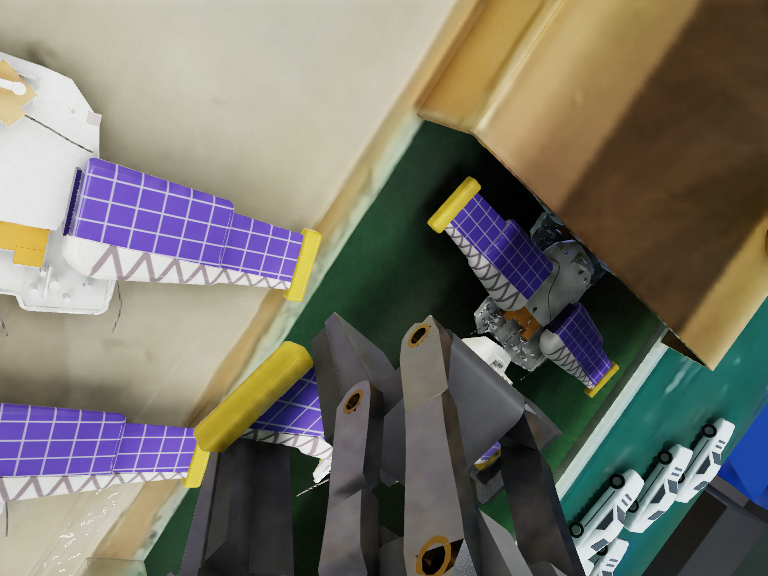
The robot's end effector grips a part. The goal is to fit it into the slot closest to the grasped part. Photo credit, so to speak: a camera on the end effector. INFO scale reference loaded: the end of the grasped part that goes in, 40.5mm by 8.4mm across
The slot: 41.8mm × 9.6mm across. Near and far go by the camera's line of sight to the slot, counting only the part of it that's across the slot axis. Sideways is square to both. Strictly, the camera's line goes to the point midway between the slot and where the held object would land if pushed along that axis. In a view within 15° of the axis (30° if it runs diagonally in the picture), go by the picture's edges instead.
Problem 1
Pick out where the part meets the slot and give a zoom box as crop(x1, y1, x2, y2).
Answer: crop(410, 390, 540, 520)
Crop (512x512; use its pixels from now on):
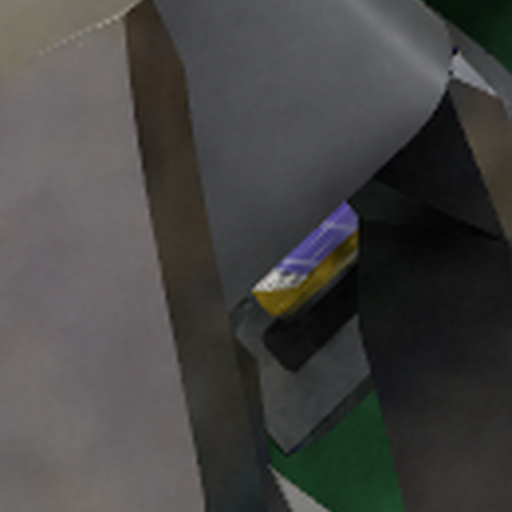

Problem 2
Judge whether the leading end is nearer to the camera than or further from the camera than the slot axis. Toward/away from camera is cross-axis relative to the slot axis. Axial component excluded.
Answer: Nearer

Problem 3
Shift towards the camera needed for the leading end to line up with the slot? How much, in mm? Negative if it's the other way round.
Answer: -8.3

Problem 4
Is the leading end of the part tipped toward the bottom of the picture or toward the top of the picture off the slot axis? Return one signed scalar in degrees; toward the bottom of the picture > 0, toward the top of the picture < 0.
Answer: 6

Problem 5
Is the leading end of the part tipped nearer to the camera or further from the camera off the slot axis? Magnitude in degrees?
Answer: Further, 3°

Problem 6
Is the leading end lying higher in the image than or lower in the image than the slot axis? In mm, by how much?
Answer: Higher, 8.8 mm

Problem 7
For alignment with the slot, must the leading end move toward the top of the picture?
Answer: No

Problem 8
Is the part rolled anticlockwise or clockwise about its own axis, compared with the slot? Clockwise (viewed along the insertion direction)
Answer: Clockwise

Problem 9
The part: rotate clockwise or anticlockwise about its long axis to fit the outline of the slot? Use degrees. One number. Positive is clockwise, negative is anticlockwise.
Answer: -2

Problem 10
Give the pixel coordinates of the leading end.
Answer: [351, 233]

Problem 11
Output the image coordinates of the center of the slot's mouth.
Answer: [348, 285]

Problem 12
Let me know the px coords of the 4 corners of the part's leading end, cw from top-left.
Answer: [258, 284], [416, 145], [446, 180], [285, 320]

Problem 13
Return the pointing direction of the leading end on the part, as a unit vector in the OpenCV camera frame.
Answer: [0.42, 0.30, 0.85]

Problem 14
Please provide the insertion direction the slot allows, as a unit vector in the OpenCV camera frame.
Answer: [0.44, 0.19, 0.88]

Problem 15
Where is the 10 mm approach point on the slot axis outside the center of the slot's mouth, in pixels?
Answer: [334, 290]

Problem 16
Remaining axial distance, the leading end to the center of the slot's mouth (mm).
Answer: Unclear at this size: about 0 to 46 mm. A closer look would help.

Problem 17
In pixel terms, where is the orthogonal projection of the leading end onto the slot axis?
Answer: [326, 292]

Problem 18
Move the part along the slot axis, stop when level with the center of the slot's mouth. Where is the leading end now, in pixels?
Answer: [371, 227]
